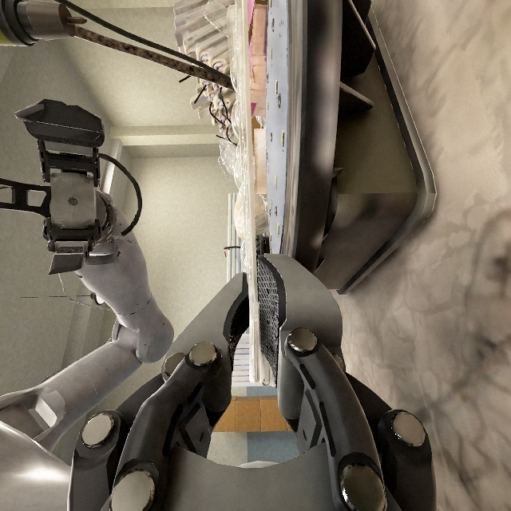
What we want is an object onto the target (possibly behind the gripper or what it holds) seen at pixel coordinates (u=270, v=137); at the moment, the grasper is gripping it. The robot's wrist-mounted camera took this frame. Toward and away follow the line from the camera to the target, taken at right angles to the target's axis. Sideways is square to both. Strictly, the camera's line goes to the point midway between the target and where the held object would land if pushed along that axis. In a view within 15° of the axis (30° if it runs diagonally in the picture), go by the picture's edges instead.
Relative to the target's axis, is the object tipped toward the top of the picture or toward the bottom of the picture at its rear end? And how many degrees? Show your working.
Leading end at [253, 168]
10 mm back along its center line: [238, 169]
If it were straight, that would be at [238, 169]
The difference has a component of 0.2 px toward the bottom of the picture
At about 1.56 px/mm, that's 0.2 / 1.56 = 0.1 mm
Its rear end leans asin(0.1 / 10) = 1° that way, so its leading end points toward the top of the picture
Answer: Down, 1 degree

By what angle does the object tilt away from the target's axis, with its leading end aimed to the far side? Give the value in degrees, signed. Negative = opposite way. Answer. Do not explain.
0

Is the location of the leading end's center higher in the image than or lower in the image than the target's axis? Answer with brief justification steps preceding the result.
Leading end at [253, 168], target at [270, 137]
Gap along the axis ≈ 11.4 mm
Pushed straight on, it lands at [270, 168]
Its miss has a component of 31.1 px toward the bottom of the picture
Scale that way ≈ 1.66 px/mm
Offset = 31.1 / 1.66 = 18.7 mm
Answer: Lower

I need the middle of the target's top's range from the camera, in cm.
18.3 cm

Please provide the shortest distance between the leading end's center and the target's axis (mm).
20.5 mm
